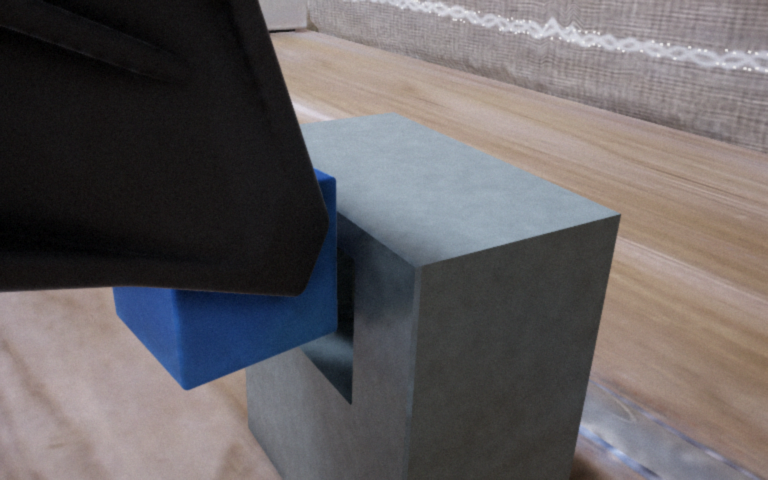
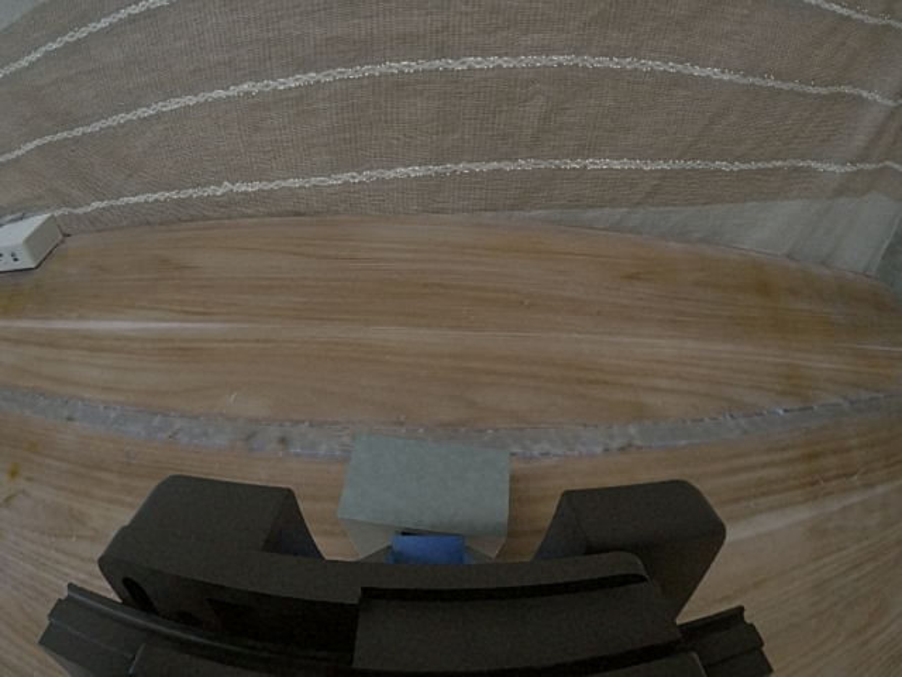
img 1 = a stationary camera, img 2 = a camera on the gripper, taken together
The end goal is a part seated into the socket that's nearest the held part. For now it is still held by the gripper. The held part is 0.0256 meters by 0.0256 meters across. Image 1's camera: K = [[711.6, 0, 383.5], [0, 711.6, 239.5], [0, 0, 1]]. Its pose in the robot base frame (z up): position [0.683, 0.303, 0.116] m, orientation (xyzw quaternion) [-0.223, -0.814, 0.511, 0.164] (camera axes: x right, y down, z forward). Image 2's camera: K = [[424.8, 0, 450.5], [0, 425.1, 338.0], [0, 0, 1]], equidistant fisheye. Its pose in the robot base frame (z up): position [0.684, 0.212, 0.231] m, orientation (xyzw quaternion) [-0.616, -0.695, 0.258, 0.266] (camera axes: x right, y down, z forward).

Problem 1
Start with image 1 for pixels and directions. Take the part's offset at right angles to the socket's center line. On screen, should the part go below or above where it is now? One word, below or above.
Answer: below
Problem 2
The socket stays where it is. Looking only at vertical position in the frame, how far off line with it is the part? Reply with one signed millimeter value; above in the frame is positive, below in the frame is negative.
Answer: +12.1 mm
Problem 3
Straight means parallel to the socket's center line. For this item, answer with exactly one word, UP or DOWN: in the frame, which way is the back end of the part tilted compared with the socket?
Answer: DOWN
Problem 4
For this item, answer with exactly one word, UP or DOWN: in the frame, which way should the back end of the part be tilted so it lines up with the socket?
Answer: UP
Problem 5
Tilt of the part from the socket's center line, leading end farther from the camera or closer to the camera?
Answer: farther
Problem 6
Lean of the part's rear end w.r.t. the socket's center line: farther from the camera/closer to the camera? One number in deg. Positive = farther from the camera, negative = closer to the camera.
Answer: -6
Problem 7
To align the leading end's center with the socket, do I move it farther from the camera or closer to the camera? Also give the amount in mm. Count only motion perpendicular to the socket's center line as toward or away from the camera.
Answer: 7.3 mm farther
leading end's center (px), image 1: (292, 230)
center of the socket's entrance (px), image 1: (314, 299)
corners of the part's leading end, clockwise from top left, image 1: (247, 134), (338, 177), (339, 332), (256, 271)
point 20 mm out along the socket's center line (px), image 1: (201, 329)
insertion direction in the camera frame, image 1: [0.85, -0.20, 0.49]
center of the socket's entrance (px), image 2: (428, 543)
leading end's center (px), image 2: (428, 544)
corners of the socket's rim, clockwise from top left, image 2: (394, 530), (463, 538), (459, 555), (398, 547)
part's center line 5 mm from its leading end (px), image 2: (428, 556)
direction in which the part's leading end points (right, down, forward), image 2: [-0.02, -0.73, 0.68]
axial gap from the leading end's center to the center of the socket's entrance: 4.1 mm
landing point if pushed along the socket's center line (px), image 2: (429, 534)
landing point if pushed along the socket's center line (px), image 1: (315, 225)
